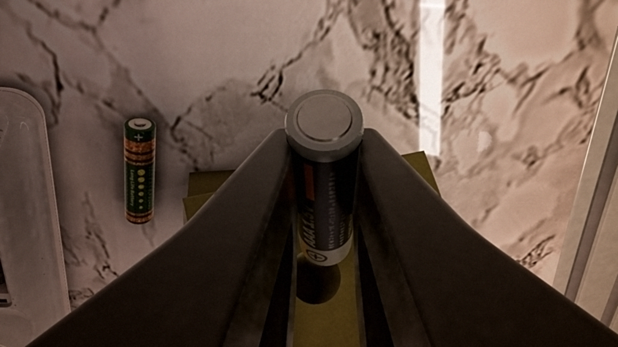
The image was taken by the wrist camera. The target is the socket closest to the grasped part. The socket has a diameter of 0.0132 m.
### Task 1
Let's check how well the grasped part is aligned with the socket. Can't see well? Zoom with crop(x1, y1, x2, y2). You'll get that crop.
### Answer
crop(240, 97, 490, 347)
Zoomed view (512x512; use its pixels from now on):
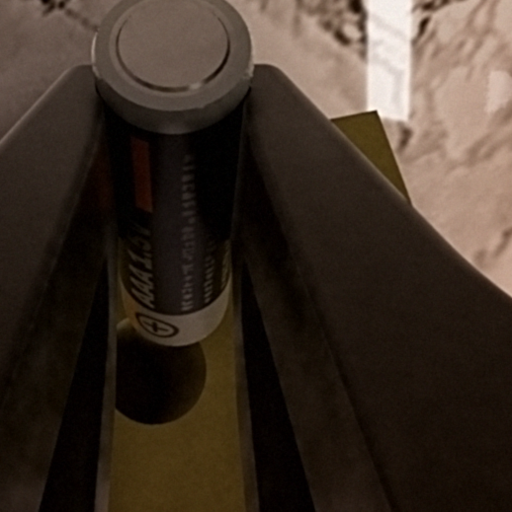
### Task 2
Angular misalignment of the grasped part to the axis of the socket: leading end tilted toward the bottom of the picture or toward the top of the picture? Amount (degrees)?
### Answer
Down, 10°
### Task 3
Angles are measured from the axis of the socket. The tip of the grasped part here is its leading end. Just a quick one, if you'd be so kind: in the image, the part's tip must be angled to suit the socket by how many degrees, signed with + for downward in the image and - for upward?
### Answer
-10°
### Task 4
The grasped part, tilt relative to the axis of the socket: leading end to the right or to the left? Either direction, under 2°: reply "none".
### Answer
Right
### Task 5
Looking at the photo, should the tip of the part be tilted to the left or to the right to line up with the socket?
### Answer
To the left.
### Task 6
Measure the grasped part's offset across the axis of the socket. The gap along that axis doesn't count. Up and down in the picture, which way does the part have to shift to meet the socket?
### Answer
Down
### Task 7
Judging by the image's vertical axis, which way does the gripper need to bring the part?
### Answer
Down
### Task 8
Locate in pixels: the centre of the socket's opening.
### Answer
[152, 367]
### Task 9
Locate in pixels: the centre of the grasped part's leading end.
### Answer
[175, 300]
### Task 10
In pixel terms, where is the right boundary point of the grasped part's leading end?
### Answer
[226, 298]
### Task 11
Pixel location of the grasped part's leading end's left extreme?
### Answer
[123, 303]
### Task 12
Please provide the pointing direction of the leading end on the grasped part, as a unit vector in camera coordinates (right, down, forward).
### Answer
[0.03, 0.51, 0.86]
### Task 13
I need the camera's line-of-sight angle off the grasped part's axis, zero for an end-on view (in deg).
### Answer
22°
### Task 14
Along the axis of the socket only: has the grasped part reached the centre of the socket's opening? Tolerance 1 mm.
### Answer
No
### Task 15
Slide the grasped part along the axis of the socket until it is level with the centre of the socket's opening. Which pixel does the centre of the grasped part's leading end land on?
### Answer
[127, 341]
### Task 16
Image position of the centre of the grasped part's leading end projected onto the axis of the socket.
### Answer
[206, 332]
